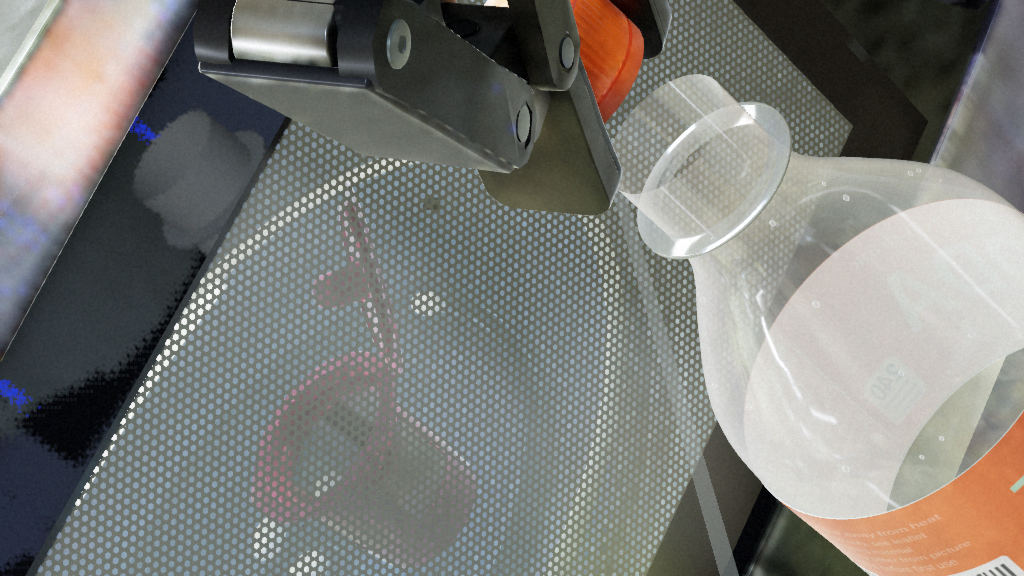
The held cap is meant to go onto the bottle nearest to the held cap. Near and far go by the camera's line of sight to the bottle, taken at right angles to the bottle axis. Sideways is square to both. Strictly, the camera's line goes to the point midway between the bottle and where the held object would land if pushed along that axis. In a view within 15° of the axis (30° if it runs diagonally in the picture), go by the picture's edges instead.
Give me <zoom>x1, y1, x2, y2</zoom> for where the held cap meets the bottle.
<zoom>400, 0, 900, 500</zoom>
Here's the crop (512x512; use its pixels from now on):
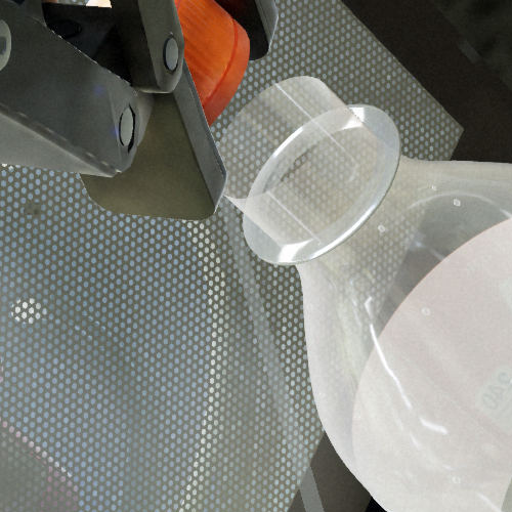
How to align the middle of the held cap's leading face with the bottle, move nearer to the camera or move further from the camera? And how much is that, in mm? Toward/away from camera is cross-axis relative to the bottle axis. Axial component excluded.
Further, 4.2 mm
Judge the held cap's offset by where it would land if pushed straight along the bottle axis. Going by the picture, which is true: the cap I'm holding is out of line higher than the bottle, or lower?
lower
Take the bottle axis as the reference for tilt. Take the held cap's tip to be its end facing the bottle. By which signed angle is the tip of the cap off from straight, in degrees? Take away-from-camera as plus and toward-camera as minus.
-2.6°
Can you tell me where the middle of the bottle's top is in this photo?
x=317, y=180
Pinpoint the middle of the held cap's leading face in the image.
x=179, y=93
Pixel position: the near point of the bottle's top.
x=359, y=219
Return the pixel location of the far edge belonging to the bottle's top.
x=278, y=144
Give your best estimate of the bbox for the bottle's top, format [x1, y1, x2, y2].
[241, 102, 396, 260]
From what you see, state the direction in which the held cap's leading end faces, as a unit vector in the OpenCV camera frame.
[0.66, 0.55, 0.51]
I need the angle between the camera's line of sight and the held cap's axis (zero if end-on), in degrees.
61.7 deg
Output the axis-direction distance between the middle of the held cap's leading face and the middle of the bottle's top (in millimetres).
34.6 mm
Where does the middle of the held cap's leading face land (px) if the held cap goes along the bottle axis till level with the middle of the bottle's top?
x=306, y=211
